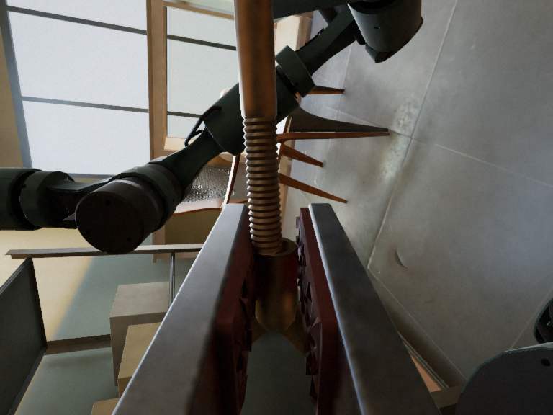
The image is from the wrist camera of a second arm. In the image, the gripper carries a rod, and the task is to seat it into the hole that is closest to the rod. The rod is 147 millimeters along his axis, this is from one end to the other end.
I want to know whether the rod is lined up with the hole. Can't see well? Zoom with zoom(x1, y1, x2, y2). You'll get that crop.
zoom(110, 70, 340, 300)
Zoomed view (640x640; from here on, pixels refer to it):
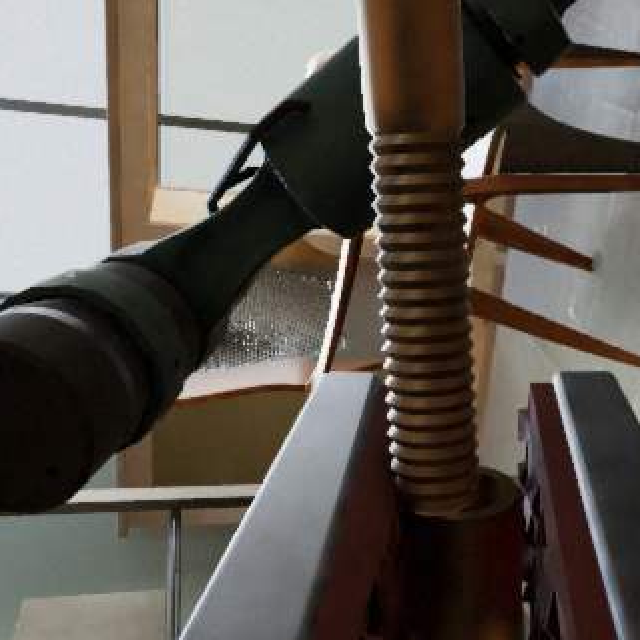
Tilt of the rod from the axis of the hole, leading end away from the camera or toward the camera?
Toward
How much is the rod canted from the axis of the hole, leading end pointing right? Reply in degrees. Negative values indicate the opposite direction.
2
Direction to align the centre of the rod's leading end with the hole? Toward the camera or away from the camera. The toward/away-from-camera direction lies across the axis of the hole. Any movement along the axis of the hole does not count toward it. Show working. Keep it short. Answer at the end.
Leading end at [437, 505], hole at [460, 490]
Gap along the axis ≈ 1.2 mm
Pushed straight in, it lands at [438, 519]
Its miss has a component of 29.0 px toward the camera
Scale that way ≈ 6.63 px/mm
Offset = 29.0 / 6.63 = 4.4 mm
So: Away
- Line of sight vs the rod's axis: 69°
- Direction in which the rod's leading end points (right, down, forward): [0.05, 0.97, 0.22]
